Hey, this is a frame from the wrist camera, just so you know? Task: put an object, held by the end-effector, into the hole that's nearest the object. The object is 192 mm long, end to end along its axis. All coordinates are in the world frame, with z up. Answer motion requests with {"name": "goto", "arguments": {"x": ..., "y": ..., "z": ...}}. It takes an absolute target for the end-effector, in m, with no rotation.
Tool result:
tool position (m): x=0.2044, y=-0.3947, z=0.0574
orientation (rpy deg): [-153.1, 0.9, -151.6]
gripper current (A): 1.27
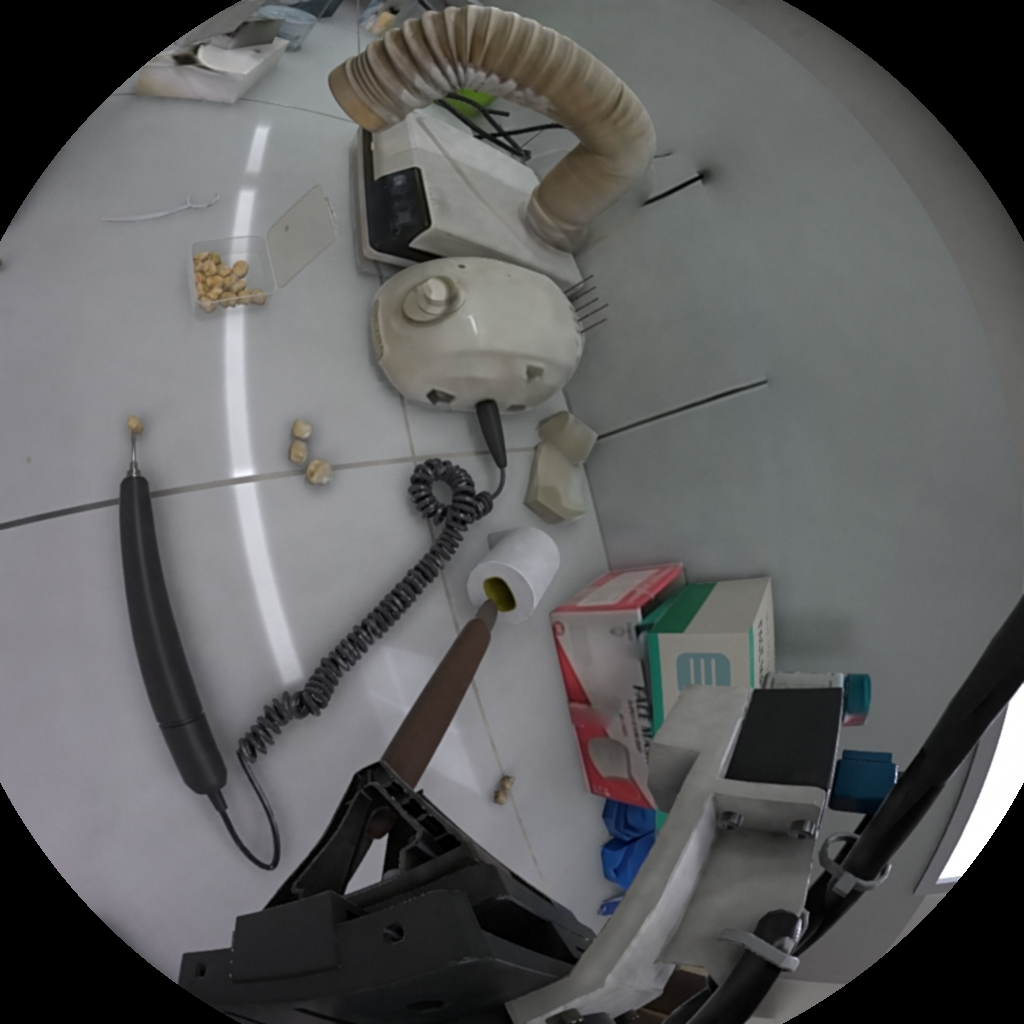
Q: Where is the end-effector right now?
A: x=0.2044, y=-0.3947, z=0.0574
